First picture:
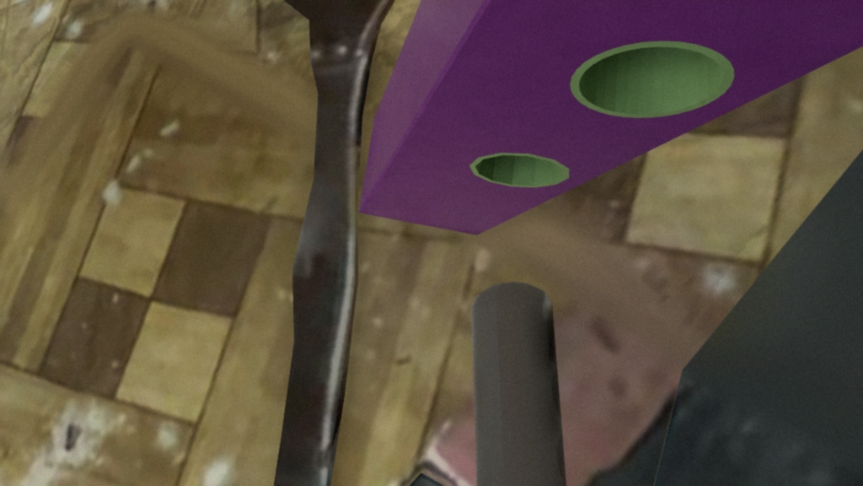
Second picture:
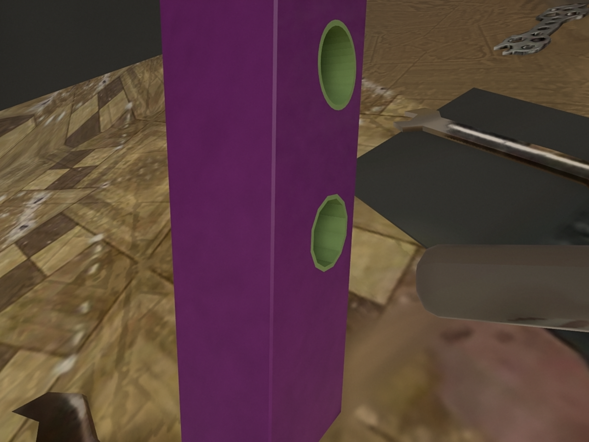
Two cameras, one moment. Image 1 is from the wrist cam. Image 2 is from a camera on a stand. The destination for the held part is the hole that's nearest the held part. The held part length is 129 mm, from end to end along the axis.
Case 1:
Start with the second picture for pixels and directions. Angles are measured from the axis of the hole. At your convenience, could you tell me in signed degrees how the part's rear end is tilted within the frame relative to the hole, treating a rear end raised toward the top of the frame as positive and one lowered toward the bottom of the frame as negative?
+9.3°
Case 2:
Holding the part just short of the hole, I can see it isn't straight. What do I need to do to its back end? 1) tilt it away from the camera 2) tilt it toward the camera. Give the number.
2
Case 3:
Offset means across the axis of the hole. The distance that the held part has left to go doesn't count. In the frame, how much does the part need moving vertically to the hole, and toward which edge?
8.2 mm, toward the top edge
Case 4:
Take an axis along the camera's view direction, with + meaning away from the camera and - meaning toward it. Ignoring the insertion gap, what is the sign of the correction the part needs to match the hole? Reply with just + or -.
-
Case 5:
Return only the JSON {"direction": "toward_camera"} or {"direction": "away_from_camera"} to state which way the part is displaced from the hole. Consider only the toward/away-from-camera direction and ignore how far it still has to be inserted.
{"direction": "away_from_camera"}
